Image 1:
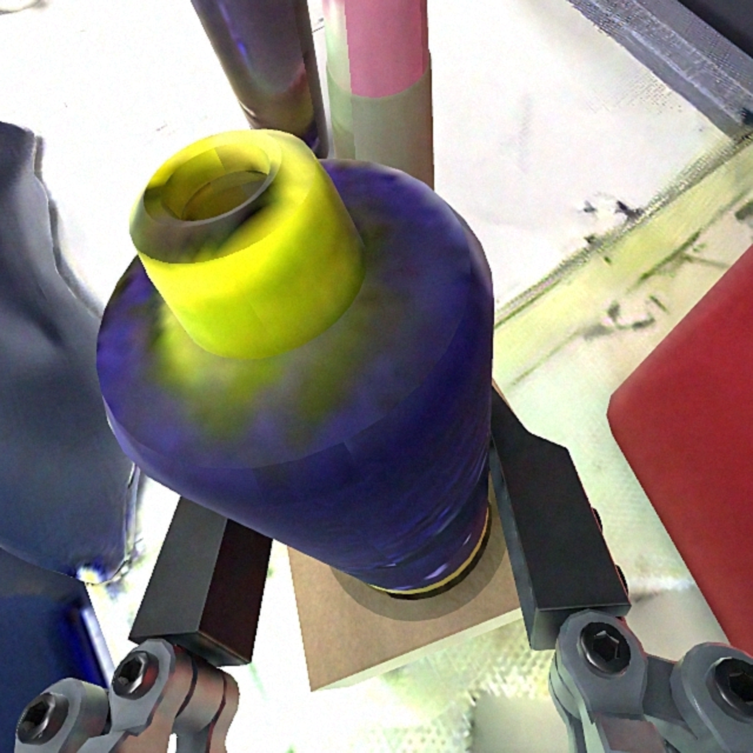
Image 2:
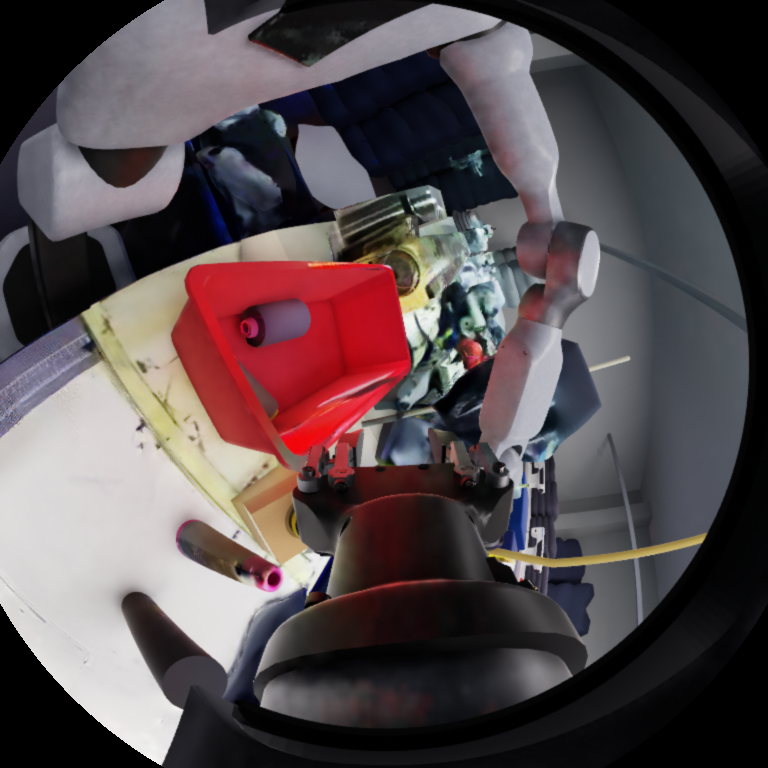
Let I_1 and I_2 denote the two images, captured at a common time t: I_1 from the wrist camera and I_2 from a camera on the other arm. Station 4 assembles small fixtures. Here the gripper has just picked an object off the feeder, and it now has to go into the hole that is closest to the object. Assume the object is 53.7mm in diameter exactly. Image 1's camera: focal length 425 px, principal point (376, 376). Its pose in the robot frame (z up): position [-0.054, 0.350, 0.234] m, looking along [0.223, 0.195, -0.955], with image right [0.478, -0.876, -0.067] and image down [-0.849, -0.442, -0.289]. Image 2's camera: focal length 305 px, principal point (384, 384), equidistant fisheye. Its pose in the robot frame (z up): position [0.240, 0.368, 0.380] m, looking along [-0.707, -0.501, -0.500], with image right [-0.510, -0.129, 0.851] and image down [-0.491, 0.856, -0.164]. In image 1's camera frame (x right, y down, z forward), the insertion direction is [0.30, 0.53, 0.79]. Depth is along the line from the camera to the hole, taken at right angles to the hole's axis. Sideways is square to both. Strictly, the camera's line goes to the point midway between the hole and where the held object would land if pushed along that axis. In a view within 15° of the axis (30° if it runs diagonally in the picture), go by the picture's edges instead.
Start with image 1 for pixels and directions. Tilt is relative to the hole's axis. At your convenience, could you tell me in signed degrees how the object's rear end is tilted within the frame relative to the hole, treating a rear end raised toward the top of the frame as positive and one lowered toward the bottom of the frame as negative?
-4.2°
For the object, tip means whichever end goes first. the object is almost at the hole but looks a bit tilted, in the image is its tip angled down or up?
its tip is angled up.
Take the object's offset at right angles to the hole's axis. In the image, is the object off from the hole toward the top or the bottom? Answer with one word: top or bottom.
top
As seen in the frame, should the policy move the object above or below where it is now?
Below
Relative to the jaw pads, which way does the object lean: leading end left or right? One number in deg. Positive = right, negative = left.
-0.8
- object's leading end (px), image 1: (404, 502)
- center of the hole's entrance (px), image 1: (409, 510)
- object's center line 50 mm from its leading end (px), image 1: (375, 452)
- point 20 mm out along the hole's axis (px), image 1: (394, 492)
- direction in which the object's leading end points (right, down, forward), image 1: [0.19, 0.49, 0.85]
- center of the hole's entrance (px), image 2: (307, 517)
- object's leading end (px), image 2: (309, 520)
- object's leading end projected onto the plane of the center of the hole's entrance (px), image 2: (306, 517)
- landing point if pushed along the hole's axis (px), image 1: (409, 508)
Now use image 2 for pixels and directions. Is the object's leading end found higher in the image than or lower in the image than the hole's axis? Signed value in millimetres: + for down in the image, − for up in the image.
0.7
